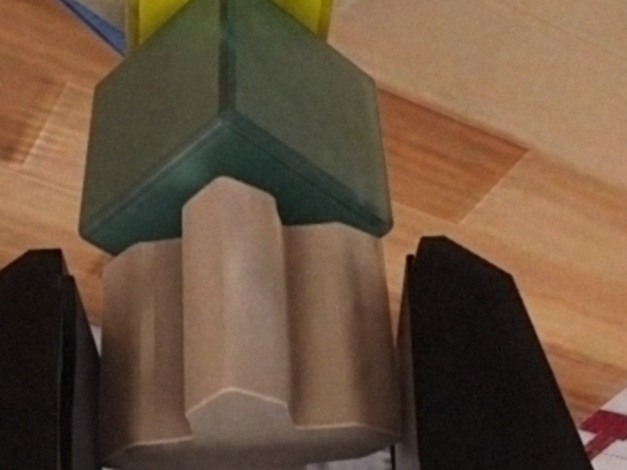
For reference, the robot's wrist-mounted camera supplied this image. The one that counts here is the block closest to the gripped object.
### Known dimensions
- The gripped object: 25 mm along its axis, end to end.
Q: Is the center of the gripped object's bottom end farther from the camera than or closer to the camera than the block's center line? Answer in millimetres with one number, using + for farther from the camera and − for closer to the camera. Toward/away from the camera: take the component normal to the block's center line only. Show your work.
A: Leading end at (242, 253), block at (236, 236)
Gap along the axis ≈ 7.4 mm
Pushed straight on, it lands at (241, 208)
Its miss has a component of 28.1 px closer to the camera
Scale that way ≈ 5.44 px/mm
Offset = 28.1 / 5.44 = 5.2 mm
Answer: -5.2
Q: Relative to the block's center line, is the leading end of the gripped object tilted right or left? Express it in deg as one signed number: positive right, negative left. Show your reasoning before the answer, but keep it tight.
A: Leading end at (242, 253)
20 mm back along its center line: (249, 409)
If it were straight, that would be at (245, 392)
The difference has a component of 3.8 px right
At about 9.17 px/mm, that's 3.8 / 9.17 = 0.4 mm
Its back end leans asin(0.4 / 20) = 1° that way, so its leading end points left
Answer: -1
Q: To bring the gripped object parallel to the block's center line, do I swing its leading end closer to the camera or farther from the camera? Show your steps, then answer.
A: If it were straight, the gripped object would be seen about 49° from end-on
It's seen about 60° from end-on
Its back end leans 60 - 49 = 11° farther from the camera, so its leading end points closer to the camera
Answer: Farther
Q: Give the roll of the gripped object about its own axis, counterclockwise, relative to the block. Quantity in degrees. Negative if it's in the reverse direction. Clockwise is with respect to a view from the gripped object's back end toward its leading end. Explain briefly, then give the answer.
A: Across its leading end, its midline runs from (156, 222) to (320, 280)
Matched to the block, that would run from (162, 218) to (313, 284)
So it's rolled about 6° counterclockwise
Answer: 6
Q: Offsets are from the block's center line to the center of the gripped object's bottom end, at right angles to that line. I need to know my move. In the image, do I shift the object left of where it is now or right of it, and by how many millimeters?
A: Left of it, 0.7 mm
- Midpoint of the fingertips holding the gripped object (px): (243, 293)
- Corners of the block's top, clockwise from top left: (72, 241), (226, 114), (399, 231), (244, 335)
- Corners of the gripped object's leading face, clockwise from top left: (98, 268), (220, 171), (388, 238), (259, 319)
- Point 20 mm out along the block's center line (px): (238, 365)
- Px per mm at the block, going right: 7.9
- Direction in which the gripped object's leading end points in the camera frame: [-0.05, -0.86, 0.52]
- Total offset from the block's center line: 5.2 mm
